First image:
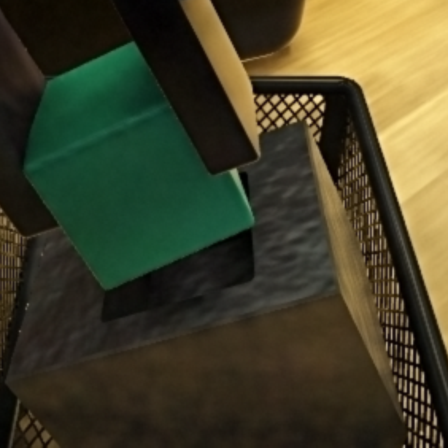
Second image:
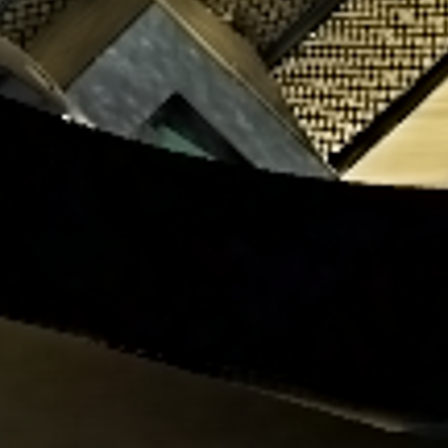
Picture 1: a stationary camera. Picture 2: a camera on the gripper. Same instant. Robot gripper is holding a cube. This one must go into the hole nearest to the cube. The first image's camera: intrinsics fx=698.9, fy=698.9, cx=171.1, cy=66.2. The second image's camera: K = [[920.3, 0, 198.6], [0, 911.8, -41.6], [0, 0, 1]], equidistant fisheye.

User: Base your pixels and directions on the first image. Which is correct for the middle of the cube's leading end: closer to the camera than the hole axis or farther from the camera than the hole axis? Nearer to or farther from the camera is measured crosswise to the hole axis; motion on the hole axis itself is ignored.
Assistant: closer

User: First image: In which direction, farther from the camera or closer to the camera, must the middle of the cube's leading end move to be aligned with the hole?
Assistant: farther

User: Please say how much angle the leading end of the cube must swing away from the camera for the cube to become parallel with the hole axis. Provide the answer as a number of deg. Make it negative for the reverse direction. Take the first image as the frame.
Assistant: 0

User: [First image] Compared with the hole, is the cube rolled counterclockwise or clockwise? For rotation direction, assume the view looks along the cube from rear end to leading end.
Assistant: counterclockwise

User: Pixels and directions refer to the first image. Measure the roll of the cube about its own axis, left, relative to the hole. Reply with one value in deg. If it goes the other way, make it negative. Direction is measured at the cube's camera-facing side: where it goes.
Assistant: -10

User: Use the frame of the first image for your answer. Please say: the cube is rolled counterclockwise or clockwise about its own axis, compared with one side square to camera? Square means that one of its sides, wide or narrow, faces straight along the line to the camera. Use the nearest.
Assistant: clockwise
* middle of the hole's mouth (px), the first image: [178, 241]
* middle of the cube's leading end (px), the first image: [171, 209]
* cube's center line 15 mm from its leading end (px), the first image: [131, 142]
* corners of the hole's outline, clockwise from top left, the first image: [118, 212], [247, 170], [255, 280], [99, 323]
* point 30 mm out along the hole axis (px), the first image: [99, 110]
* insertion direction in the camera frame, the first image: [0.42, 0.80, 0.43]
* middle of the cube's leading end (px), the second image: [178, 206]
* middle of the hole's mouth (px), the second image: [176, 178]
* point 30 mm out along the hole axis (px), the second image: [177, 214]
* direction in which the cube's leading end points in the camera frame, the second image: [-0.02, 0.02, 1.00]
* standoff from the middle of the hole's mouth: 9.2 mm
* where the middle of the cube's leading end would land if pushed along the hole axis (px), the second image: [178, 196]
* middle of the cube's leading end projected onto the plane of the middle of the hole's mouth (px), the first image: [193, 247]

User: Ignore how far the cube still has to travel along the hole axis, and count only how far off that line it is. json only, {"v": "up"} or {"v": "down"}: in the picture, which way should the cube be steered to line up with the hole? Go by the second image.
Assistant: {"v": "up"}

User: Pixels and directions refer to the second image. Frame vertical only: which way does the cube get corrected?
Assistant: Toward the top
